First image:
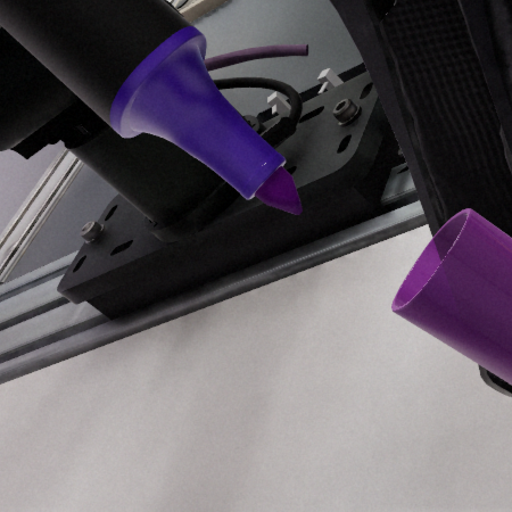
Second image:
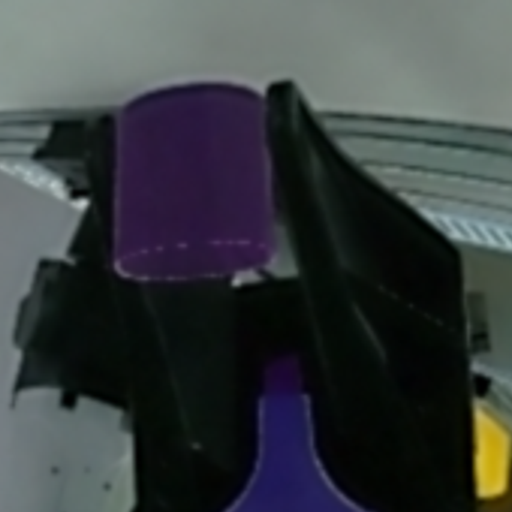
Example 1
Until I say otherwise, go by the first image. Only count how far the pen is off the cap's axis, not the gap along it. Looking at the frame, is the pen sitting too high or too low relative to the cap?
Too low
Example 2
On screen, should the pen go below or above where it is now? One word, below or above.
above
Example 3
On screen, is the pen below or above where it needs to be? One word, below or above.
below
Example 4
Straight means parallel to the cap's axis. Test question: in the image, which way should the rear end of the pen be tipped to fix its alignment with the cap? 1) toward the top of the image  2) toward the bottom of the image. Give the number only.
2
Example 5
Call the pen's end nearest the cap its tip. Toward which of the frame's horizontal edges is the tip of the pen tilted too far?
Toward the bottom edge
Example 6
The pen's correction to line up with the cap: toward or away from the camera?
Toward
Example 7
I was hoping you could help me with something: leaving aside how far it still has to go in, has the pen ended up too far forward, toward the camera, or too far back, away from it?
back
